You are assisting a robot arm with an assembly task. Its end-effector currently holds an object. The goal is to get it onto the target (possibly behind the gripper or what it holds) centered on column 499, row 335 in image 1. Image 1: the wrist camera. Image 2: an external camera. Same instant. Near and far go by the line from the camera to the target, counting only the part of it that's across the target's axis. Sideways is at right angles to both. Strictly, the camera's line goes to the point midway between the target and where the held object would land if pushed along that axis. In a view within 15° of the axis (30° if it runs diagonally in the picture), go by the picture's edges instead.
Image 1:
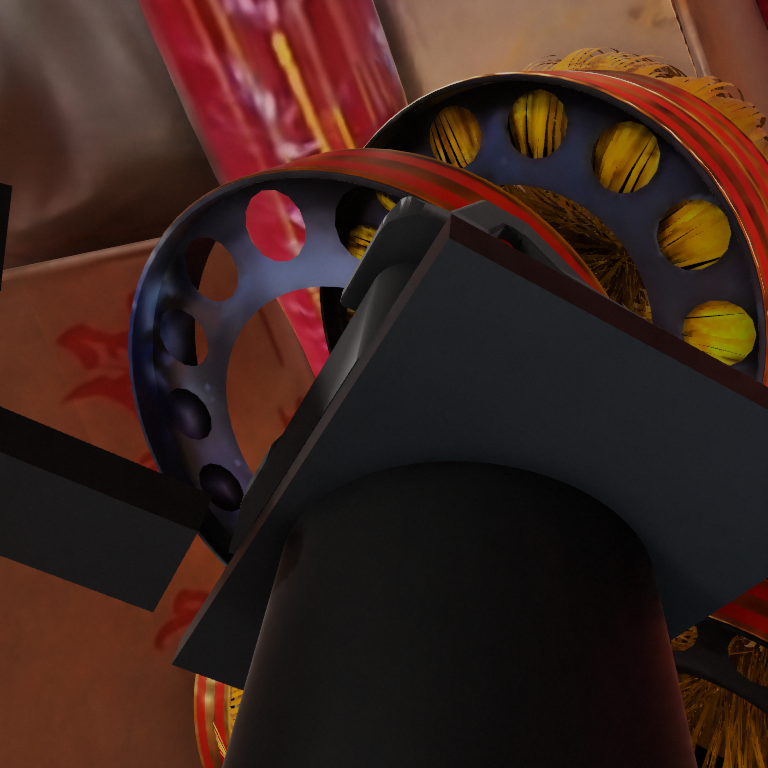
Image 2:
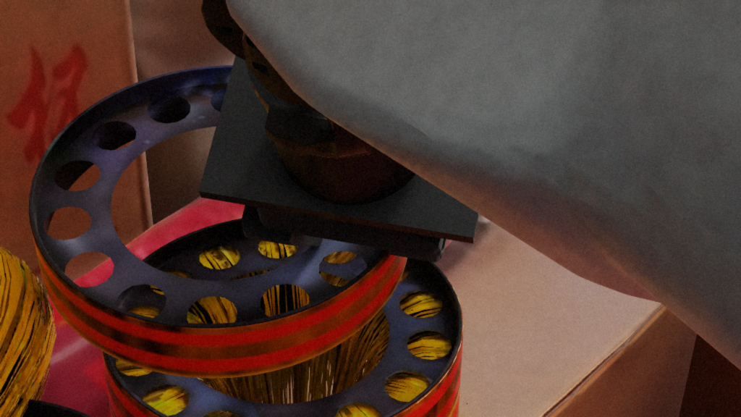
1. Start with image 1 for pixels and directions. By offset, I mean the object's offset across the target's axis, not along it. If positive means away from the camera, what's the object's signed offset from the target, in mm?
+28.3 mm
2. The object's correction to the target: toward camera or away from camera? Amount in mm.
Toward camera, 28.3 mm.
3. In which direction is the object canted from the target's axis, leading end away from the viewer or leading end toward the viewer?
Away
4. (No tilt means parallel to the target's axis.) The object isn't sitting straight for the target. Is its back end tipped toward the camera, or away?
Toward
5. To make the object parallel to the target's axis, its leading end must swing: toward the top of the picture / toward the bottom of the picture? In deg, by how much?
Down, 9°
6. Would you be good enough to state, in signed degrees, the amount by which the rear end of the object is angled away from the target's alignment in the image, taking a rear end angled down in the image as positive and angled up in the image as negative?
+9°
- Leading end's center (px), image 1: (386, 406)
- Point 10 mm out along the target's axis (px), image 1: (484, 343)
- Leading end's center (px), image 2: (226, 234)
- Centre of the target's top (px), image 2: (283, 315)
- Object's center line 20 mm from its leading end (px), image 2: (223, 202)
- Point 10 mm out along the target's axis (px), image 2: (282, 298)
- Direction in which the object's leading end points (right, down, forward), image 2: [-0.01, 0.72, 0.70]
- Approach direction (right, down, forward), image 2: [-0.01, 0.83, 0.56]
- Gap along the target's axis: 36.5 mm
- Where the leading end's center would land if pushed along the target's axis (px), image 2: (230, 298)
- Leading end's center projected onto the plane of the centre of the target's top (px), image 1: (445, 372)
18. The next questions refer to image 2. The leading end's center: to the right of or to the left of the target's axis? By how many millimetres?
Left, 23.9 mm
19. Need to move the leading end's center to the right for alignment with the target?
Yes
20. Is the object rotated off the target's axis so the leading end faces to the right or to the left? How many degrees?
Right, 1°
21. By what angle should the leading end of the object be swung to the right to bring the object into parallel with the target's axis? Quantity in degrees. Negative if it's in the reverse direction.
-1
